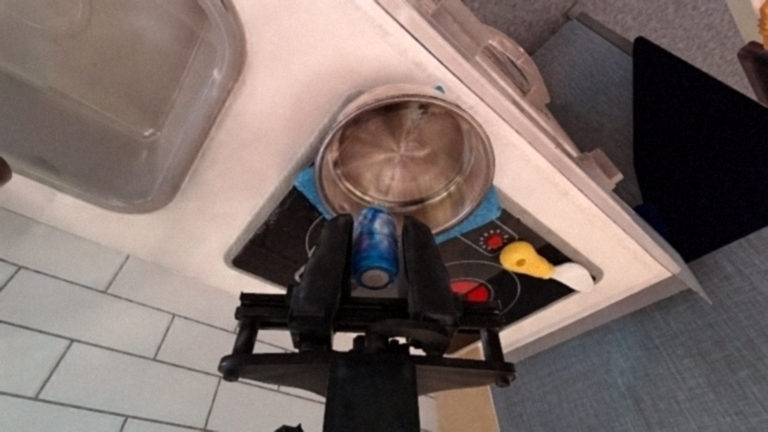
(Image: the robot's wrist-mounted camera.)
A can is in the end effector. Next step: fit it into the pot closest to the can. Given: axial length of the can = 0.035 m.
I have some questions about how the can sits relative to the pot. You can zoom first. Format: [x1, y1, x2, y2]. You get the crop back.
[200, 0, 630, 430]
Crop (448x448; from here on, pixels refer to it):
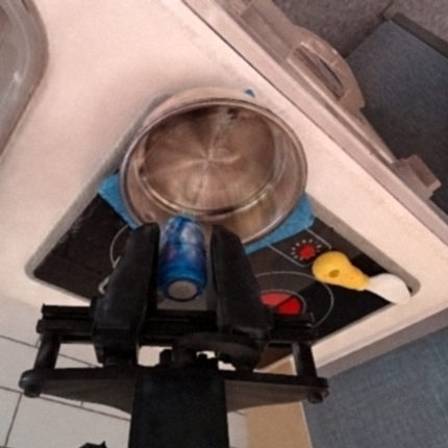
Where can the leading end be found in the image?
(182, 231)
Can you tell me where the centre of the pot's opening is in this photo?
(212, 188)
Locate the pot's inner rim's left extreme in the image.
(125, 193)
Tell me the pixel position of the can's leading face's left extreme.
(160, 232)
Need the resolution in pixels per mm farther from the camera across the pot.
1.5
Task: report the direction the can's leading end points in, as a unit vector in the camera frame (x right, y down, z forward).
[-0.01, -0.69, 0.72]
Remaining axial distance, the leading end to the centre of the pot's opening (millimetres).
26.2 mm
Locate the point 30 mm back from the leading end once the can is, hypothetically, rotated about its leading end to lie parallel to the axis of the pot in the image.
(182, 281)
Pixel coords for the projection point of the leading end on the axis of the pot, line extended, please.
(215, 222)
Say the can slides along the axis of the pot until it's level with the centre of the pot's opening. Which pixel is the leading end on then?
(182, 197)
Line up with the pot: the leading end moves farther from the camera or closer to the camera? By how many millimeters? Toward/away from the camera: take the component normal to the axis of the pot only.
Closer, 5.2 mm
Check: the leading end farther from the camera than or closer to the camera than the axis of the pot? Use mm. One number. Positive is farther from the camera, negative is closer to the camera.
5.2
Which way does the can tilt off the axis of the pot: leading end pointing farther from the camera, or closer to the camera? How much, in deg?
Closer, 1 degree
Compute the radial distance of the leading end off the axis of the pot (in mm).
17.0 mm
